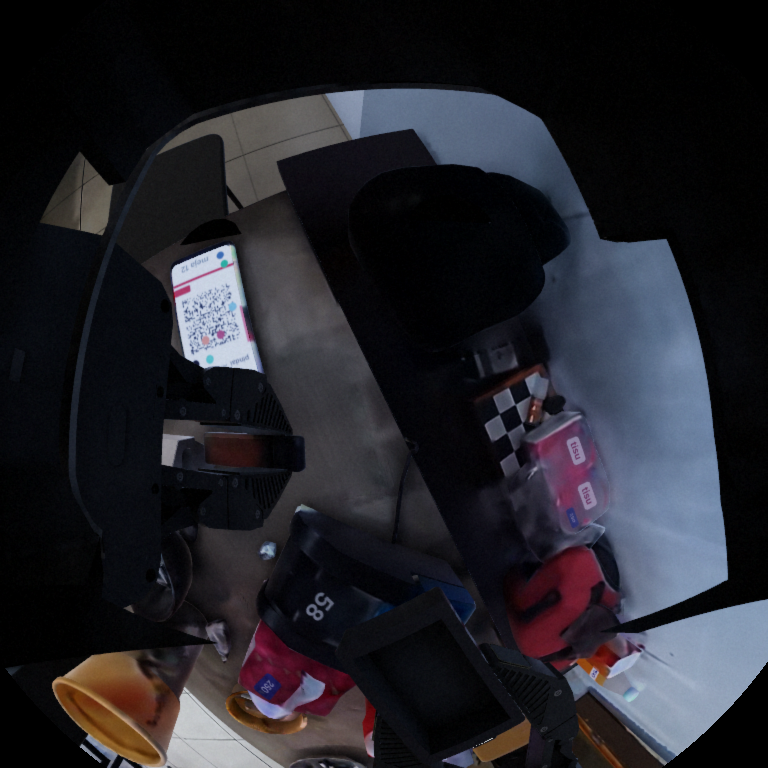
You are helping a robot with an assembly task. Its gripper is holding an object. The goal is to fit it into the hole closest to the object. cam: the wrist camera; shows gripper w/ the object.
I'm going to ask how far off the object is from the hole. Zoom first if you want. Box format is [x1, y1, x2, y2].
[130, 370, 320, 560]
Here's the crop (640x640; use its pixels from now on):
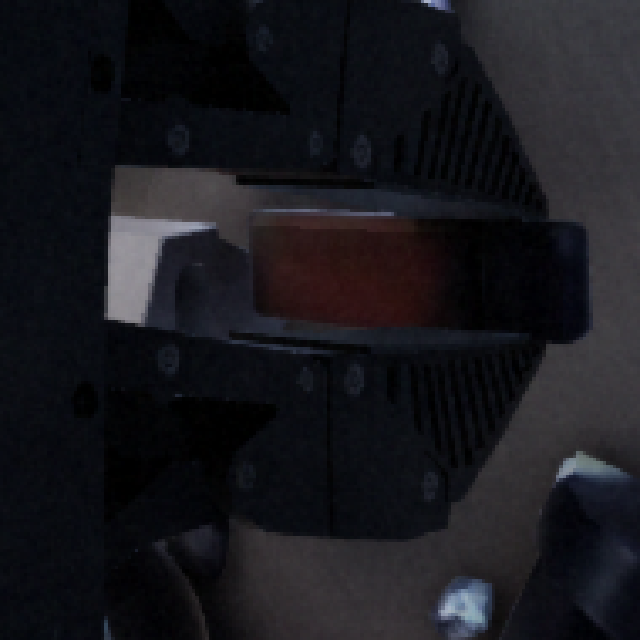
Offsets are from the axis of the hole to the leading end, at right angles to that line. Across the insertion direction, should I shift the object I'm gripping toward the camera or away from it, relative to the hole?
I should shift it toward the camera.
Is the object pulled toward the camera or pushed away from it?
pushed
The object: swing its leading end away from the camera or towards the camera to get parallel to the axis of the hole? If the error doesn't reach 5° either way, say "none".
Towards
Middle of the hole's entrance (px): (194, 335)
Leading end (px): (259, 262)
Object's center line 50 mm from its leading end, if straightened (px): (476, 278)
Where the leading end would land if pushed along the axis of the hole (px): (234, 259)
